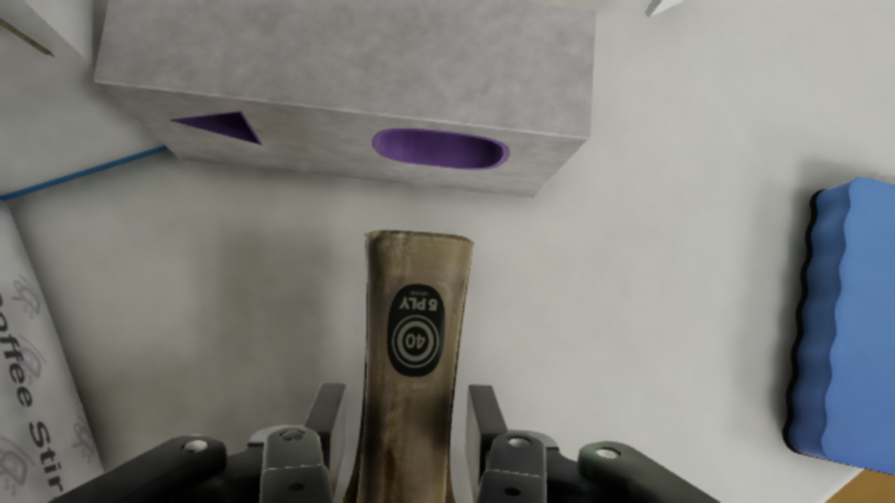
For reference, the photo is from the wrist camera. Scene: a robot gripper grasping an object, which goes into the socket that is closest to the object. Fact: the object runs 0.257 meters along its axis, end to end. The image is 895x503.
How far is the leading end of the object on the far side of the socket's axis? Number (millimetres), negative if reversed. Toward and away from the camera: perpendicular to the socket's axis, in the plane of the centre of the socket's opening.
-0.7
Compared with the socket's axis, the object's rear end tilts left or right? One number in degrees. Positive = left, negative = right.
-0.1
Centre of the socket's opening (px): (440, 150)
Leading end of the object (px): (419, 236)
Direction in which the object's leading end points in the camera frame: [0.08, -0.99, 0.14]
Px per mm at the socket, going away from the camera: 1.0
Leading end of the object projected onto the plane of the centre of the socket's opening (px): (428, 148)
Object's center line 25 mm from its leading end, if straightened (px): (411, 317)
